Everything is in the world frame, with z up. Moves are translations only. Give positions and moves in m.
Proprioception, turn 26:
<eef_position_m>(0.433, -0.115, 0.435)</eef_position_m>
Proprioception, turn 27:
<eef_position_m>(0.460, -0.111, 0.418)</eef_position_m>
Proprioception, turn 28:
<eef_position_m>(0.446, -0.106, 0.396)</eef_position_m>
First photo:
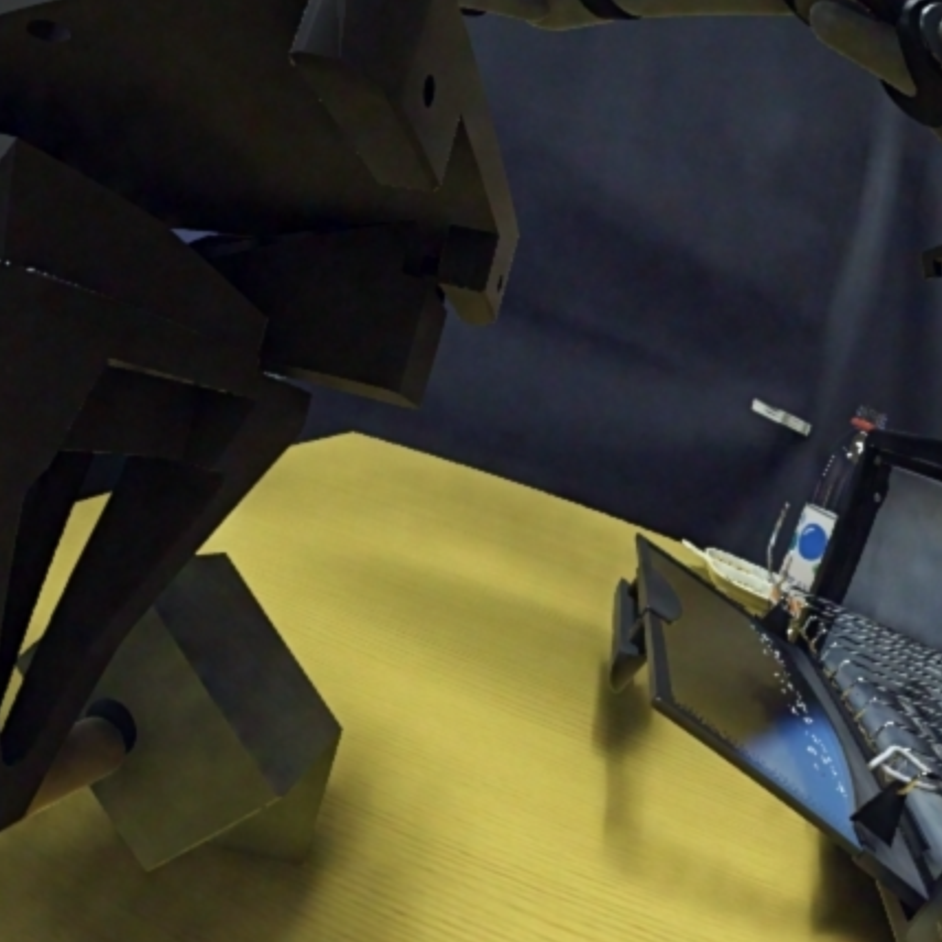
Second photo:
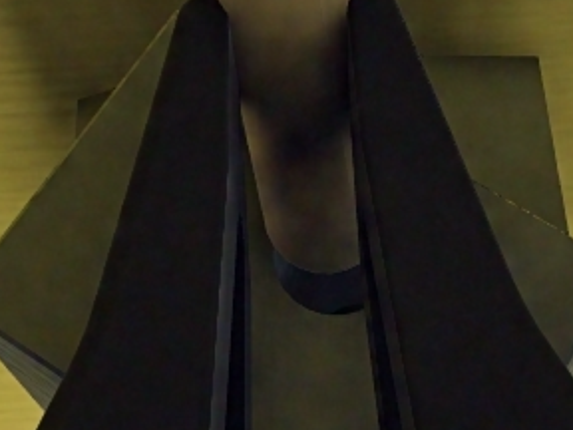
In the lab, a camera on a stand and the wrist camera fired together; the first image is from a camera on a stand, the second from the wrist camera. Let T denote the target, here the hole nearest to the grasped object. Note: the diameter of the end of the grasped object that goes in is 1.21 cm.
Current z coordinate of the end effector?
0.396
